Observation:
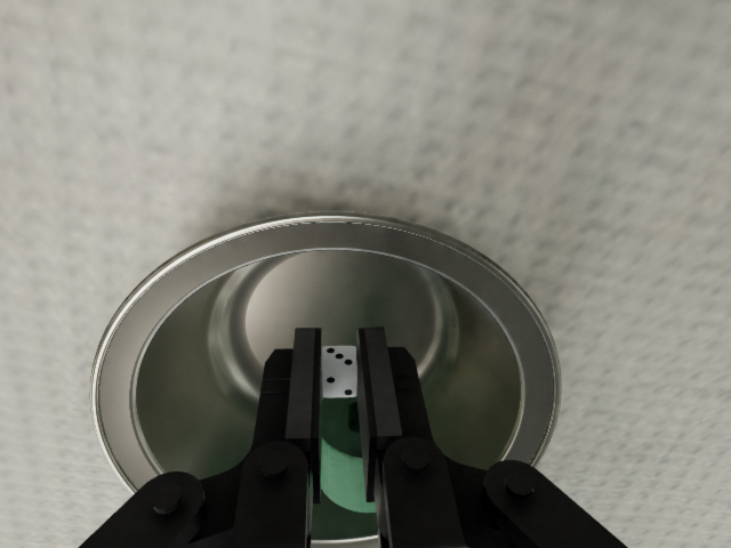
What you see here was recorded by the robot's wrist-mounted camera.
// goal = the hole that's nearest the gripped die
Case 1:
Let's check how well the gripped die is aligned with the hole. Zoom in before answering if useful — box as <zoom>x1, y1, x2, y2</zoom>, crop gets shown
<zoom>270, 300, 440, 470</zoom>
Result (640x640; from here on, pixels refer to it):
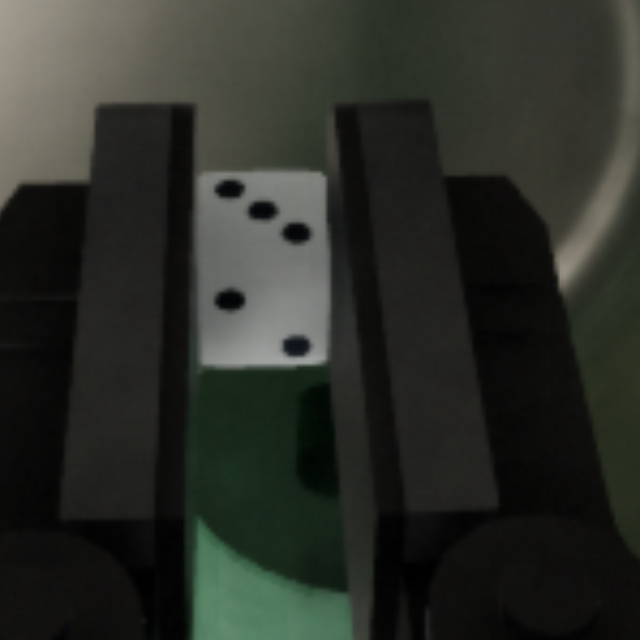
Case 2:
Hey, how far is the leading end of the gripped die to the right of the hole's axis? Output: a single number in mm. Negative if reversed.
-9
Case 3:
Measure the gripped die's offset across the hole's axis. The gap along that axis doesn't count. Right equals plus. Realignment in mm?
9 mm
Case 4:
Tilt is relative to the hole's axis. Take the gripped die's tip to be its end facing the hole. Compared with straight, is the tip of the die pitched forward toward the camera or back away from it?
The tip is pitched back away from the camera.
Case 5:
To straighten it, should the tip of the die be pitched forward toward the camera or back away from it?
The tip should be pitched forward toward the camera.
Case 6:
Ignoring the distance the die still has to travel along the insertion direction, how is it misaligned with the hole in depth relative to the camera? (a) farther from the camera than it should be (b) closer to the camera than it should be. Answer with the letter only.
b
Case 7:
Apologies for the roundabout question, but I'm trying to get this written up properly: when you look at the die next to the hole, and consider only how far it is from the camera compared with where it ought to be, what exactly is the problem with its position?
It's too close to the camera
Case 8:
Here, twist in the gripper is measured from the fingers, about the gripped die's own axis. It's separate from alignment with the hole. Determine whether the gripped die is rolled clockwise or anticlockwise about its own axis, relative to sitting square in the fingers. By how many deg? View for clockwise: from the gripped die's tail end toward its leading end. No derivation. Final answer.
Clockwise, 1°
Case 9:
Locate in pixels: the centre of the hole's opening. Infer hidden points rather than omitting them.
[374, 437]
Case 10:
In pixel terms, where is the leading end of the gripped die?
[262, 322]
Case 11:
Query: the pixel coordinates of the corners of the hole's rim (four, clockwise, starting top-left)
[294, 383], [445, 381], [460, 493], [298, 497]
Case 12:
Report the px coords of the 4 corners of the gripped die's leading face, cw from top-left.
[190, 272], [331, 270], [338, 376], [187, 379]
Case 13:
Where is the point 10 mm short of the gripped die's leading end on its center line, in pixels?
[262, 223]
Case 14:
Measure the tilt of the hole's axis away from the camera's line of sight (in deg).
46°
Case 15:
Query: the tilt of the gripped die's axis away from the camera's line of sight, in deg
44°
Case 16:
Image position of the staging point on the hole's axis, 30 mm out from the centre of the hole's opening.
[385, 128]
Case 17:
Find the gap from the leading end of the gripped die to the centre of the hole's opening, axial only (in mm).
14 mm
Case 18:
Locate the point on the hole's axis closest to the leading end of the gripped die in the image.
[379, 299]
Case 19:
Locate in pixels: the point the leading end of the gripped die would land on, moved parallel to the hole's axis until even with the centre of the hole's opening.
[262, 461]
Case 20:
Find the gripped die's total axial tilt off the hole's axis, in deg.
5°
